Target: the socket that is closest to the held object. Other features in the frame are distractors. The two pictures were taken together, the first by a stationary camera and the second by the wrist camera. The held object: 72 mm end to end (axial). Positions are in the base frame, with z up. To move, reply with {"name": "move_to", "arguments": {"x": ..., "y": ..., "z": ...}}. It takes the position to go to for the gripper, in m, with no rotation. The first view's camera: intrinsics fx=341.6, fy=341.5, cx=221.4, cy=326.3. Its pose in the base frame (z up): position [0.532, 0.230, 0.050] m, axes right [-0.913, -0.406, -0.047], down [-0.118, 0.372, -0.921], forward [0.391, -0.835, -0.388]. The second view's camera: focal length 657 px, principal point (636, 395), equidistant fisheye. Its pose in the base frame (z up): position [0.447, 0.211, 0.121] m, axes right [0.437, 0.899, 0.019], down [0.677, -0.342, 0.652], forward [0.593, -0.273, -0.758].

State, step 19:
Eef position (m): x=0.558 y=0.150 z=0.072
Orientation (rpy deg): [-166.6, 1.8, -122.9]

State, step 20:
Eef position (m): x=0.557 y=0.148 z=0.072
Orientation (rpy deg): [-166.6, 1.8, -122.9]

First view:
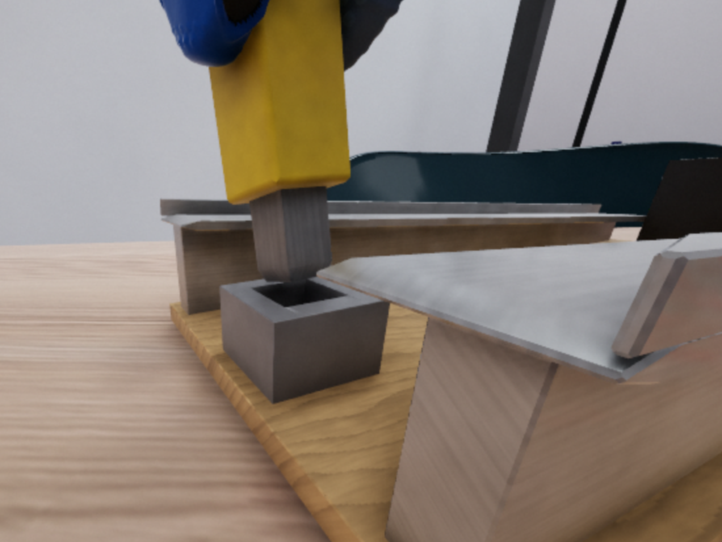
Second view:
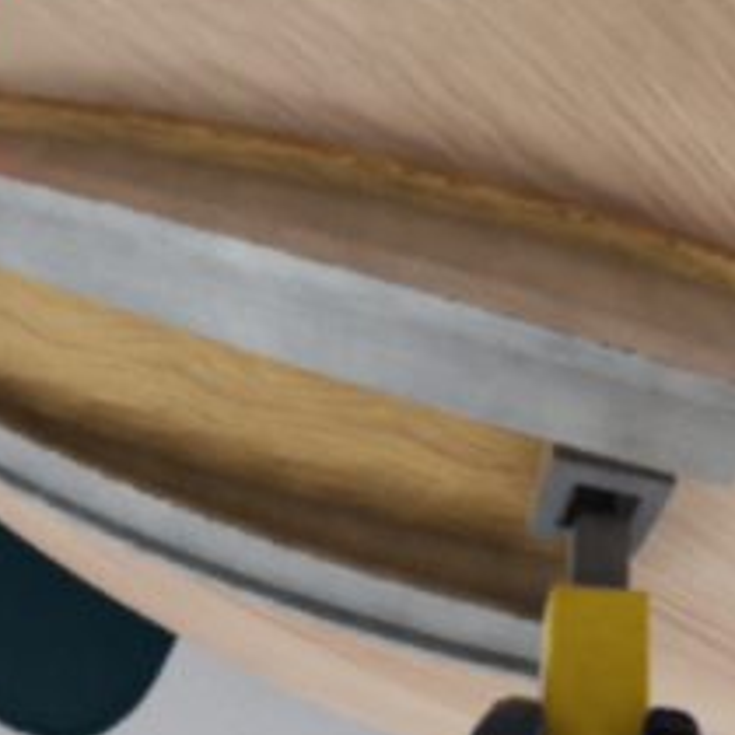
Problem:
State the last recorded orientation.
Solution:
[-166.6, 1.8, -122.9]

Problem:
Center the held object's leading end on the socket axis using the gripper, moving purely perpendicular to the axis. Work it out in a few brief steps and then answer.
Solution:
Now at x=0.557 y=0.148 z=0.072
Move by x=-0.001 y=0.000 z=0.000
x: 0.557 - 0.001 = 0.556
y: 0.148 + 0.000 = 0.148
z: 0.072 + 0.000 = 0.072
So: {"name": "move_to", "arguments": {"x": 0.556, "y": 0.148, "z": 0.072}}

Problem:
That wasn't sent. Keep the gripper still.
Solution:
{"name": "move_to", "arguments": {"x": 0.557, "y": 0.148, "z": 0.072}}

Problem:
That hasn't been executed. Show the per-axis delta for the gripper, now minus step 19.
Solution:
x=-0.001 y=-0.002 z=0.000
